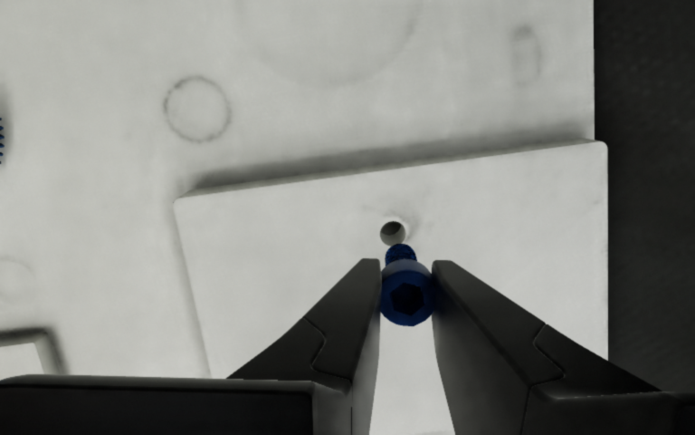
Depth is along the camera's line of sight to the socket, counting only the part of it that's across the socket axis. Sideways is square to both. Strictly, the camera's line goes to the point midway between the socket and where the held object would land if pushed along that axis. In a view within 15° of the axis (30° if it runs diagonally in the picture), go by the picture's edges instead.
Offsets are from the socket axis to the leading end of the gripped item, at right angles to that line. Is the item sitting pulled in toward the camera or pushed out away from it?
Pulled in toward the camera, 6 mm.

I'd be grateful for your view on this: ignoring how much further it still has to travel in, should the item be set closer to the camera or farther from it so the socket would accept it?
farther

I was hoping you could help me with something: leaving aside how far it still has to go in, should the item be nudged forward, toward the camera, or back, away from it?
back

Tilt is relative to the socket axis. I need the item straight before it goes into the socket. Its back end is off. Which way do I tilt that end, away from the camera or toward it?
Away from the camera.

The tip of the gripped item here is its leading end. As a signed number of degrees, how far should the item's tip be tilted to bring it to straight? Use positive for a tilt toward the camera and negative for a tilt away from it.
+2°

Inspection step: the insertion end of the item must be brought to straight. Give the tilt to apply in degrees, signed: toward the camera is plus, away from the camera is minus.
2°

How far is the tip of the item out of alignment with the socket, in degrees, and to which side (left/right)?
3 degrees, right

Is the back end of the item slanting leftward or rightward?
It slants leftward.
